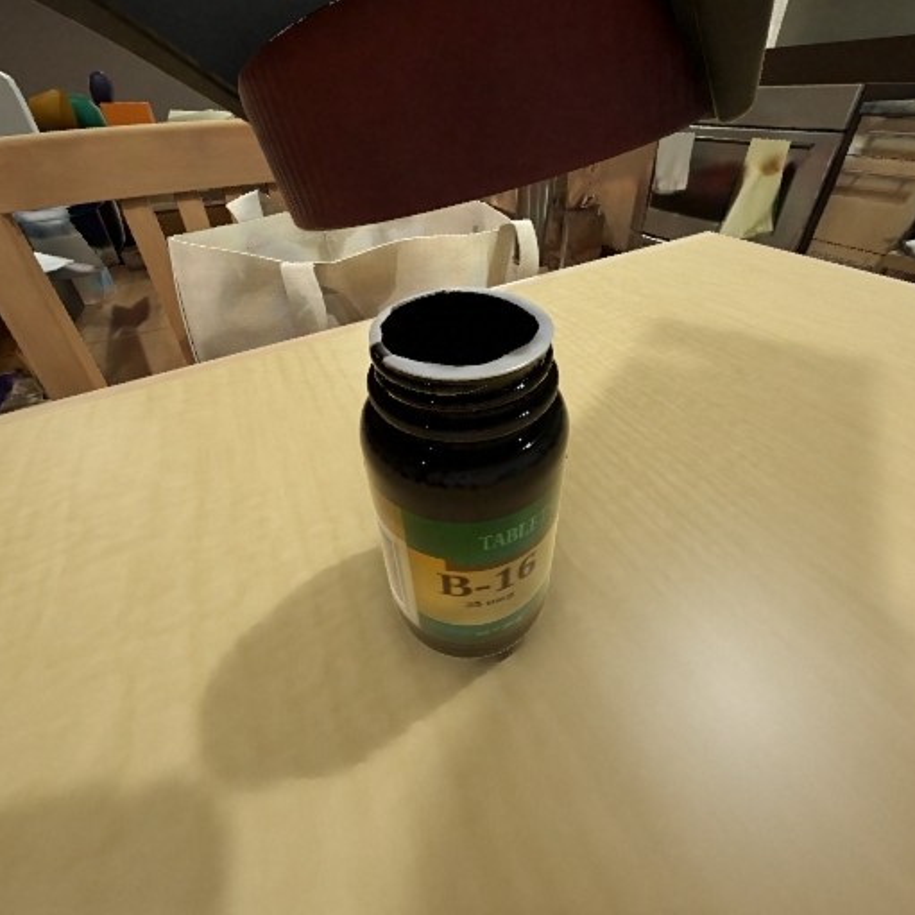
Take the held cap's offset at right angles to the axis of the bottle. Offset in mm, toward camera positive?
25.4 mm
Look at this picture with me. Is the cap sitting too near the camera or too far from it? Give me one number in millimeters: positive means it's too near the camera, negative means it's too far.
+25.4 mm
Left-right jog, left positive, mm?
4.3 mm
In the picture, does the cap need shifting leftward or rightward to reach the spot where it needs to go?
It needs shifting leftward.
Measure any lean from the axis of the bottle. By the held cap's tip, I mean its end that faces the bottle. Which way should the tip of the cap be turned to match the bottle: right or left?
Left
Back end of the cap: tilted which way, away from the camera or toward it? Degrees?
Away from the camera, 2°
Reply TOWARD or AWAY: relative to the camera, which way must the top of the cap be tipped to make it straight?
TOWARD
